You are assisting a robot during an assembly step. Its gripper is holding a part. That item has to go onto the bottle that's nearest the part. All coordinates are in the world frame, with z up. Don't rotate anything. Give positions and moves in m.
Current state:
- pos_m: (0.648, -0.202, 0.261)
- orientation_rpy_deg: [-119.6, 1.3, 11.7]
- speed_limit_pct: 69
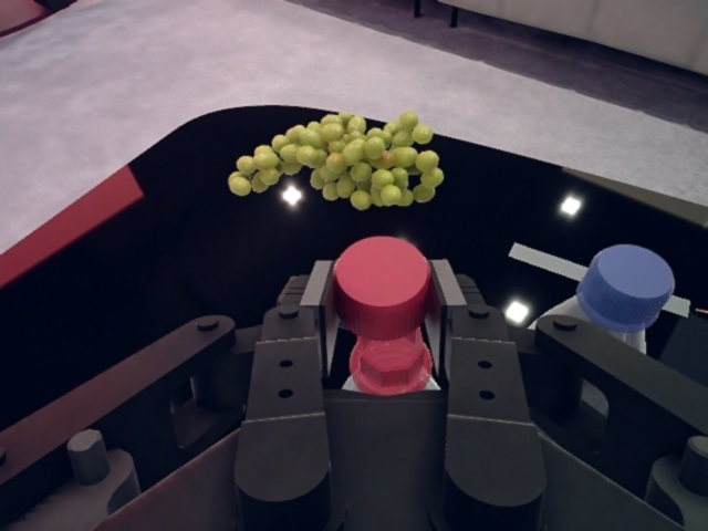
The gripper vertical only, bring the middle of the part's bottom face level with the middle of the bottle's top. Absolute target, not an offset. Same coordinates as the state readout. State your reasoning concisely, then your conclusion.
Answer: Now at (0.648, -0.202, 0.261)
Move by (0.000, 0.000, -0.025)
x: 0.648 + 0.000 = 0.648
y: -0.202 + 0.000 = -0.202
z: 0.261 - 0.025 = 0.236
=> (0.648, -0.202, 0.236)
